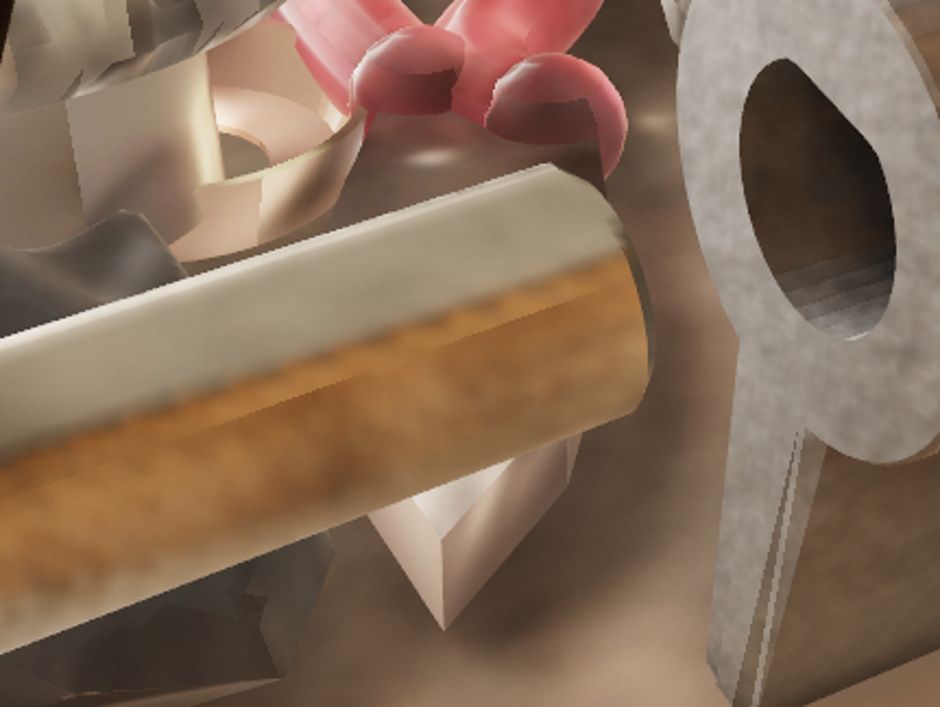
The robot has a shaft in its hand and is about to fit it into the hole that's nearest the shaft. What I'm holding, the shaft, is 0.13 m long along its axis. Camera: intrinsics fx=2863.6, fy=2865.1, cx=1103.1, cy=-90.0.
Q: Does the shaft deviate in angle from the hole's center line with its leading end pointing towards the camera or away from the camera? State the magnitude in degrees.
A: towards, 3 degrees
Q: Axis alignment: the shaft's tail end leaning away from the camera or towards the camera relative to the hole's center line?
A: away
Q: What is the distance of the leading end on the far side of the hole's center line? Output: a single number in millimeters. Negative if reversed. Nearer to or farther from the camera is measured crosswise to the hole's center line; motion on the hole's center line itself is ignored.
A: 2
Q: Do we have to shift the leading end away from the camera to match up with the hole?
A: no
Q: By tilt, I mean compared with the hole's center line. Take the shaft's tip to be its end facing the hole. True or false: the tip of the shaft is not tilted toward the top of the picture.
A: False
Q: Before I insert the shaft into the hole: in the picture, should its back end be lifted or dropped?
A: Lifted
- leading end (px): [601, 283]
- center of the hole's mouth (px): [814, 199]
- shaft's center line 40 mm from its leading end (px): [77, 467]
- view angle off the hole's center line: 61 degrees
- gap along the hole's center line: 19 mm
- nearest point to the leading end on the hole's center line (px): [605, 261]
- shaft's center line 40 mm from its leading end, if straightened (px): [76, 442]
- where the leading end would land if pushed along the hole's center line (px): [809, 220]
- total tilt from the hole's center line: 4 degrees
